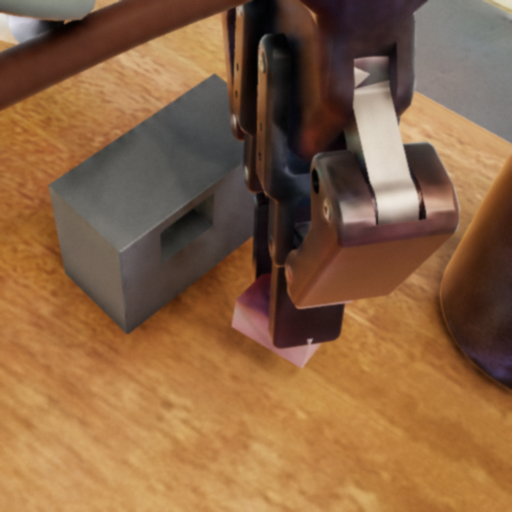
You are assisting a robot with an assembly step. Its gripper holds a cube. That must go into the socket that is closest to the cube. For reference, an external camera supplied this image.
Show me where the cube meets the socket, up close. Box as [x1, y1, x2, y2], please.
[110, 160, 330, 380]
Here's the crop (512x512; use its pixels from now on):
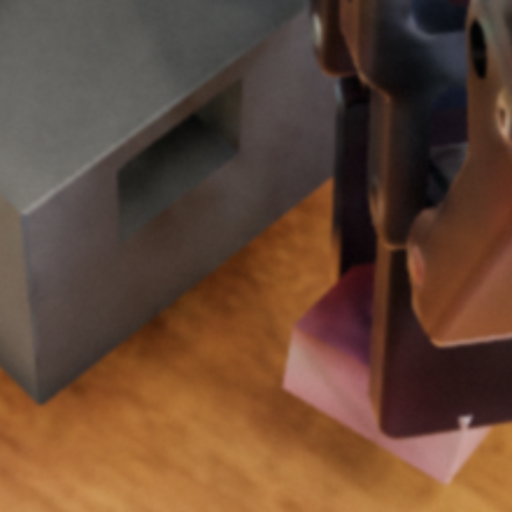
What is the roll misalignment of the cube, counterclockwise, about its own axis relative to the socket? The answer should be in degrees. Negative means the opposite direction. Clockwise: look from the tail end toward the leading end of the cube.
-1
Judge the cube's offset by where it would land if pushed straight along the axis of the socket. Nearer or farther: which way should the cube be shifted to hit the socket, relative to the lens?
Nearer
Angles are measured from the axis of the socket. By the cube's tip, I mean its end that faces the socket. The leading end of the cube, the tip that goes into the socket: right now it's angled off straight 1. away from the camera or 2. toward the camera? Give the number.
2
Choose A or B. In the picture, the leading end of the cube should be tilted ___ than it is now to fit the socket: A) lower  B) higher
B
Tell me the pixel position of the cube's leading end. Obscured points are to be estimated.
(341, 304)
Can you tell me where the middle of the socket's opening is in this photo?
(180, 160)
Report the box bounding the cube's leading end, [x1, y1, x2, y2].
[282, 219, 400, 387]
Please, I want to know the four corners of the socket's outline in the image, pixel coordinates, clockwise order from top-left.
(116, 169), (243, 75), (239, 152), (119, 244)
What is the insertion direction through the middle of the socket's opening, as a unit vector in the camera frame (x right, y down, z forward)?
[-0.70, -0.62, 0.34]
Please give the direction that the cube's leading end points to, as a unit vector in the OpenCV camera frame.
[-0.77, -0.58, 0.28]
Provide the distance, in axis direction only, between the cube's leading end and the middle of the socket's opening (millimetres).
32.1 mm
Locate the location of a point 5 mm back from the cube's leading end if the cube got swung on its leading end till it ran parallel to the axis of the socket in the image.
(366, 326)
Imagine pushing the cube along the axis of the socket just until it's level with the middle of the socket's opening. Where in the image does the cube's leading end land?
(185, 164)
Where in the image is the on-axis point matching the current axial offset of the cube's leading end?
(336, 301)
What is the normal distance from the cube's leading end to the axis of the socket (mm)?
2.4 mm
